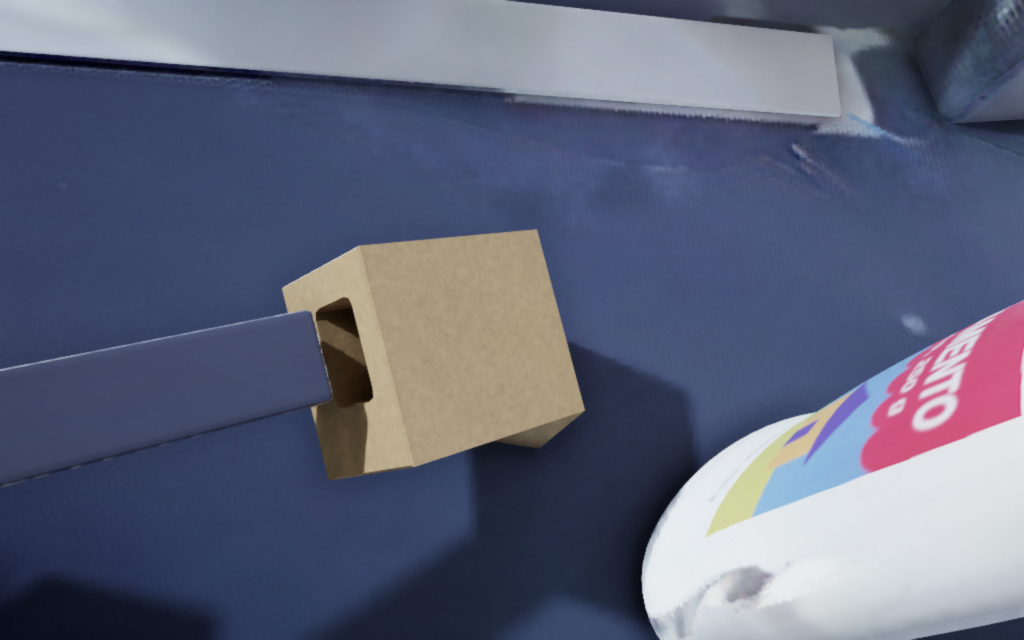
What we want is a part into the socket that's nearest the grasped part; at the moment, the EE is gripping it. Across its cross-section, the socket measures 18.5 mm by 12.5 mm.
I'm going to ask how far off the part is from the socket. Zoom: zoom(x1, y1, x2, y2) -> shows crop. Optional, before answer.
zoom(0, 10, 550, 560)
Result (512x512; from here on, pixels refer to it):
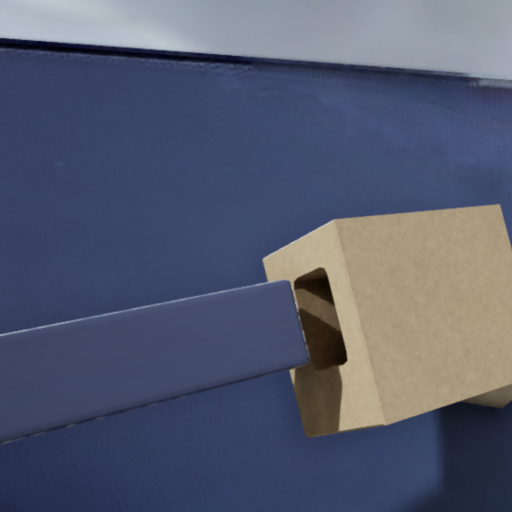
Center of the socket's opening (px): (319, 320)
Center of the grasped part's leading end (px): (294, 323)
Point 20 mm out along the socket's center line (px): (219, 339)
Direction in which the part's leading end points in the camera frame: [0.84, -0.20, 0.50]
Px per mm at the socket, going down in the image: 5.3
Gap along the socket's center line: 5.2 mm
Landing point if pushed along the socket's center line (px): (318, 318)
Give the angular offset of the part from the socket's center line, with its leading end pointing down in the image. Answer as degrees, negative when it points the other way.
-1.8
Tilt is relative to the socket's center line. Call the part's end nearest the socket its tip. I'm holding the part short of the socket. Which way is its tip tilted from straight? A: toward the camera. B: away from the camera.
A
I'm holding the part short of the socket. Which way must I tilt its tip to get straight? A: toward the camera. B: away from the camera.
B
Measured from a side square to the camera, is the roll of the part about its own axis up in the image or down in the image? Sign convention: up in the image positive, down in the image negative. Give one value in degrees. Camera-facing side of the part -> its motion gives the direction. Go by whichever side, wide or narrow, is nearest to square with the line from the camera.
4.0
